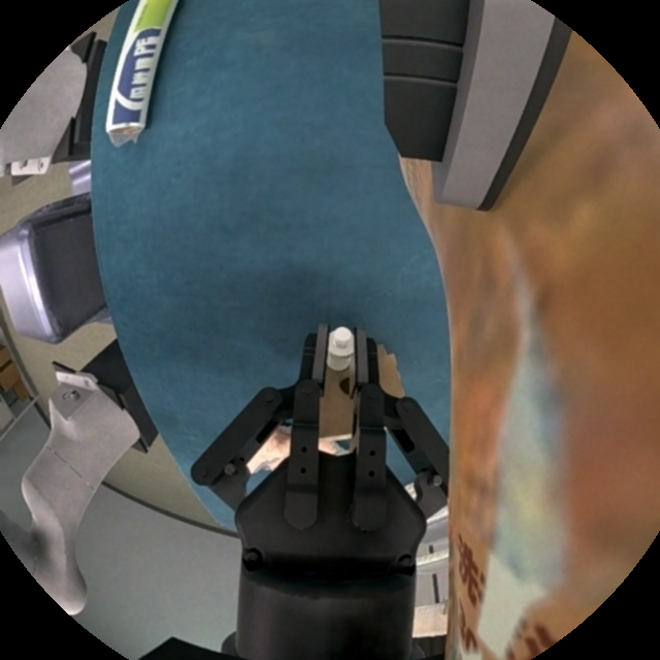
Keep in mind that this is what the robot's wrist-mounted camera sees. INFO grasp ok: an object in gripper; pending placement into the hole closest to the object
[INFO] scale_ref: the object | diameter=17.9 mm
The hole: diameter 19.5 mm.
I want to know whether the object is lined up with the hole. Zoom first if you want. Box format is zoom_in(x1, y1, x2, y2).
zoom_in(280, 300, 390, 410)
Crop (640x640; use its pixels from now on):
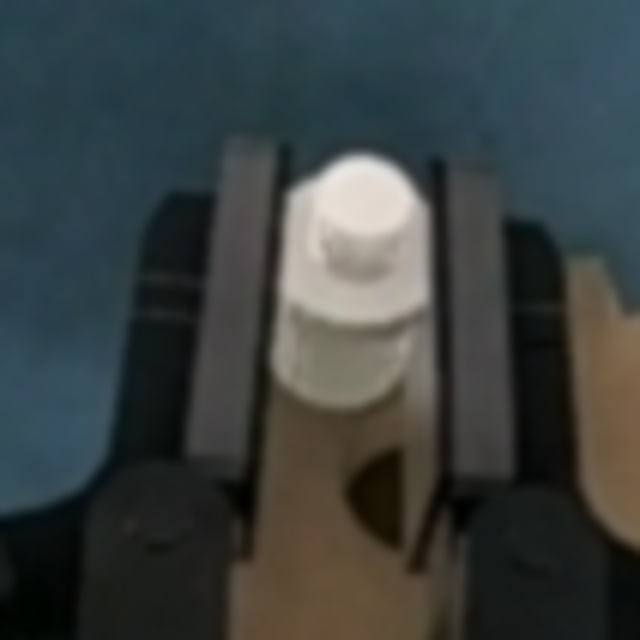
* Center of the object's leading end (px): x=337, y=351
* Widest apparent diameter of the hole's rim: 172 px
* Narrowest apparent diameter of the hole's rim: 160 px
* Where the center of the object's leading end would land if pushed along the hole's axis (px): x=335, y=406
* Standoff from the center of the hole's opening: 16.8 mm
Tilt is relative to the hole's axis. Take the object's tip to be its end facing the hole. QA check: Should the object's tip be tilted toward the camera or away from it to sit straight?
The tip should be tilted 8° away from the camera.
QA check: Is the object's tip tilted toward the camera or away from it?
The tip is tilted 8° toward the camera.
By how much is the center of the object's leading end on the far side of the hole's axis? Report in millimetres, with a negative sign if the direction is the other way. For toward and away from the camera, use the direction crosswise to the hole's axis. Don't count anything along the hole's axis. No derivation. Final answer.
7.3
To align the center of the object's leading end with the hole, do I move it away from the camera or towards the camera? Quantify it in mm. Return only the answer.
Towards, 7.3 mm
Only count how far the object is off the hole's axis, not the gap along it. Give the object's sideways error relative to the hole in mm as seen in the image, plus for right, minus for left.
-11.2 mm
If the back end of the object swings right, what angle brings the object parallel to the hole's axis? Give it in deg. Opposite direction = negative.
-4
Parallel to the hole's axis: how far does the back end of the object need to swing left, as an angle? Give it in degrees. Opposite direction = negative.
4
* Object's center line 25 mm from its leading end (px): x=361, y=214
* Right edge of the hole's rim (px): x=511, y=483
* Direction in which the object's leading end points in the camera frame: [-0.07, 0.61, 0.79]
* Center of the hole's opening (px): x=425, y=475
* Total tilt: 9 degrees
